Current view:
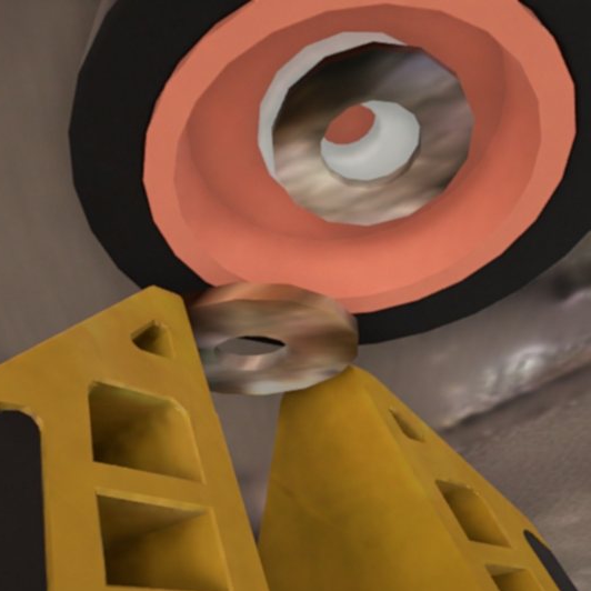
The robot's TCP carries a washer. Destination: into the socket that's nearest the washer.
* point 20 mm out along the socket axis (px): (371, 290)

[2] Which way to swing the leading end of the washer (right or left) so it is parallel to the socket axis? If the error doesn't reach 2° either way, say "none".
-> none

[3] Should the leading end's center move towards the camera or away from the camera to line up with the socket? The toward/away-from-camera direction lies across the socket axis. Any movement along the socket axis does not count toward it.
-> towards
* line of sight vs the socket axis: 36°
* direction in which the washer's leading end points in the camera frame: [-0.02, -0.90, 0.43]
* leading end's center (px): (251, 338)
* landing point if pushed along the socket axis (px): (250, 288)

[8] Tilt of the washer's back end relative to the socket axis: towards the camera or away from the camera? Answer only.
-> away
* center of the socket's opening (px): (351, 180)

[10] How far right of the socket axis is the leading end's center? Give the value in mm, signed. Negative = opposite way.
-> -15.1

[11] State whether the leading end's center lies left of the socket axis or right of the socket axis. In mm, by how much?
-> 15.1 mm left
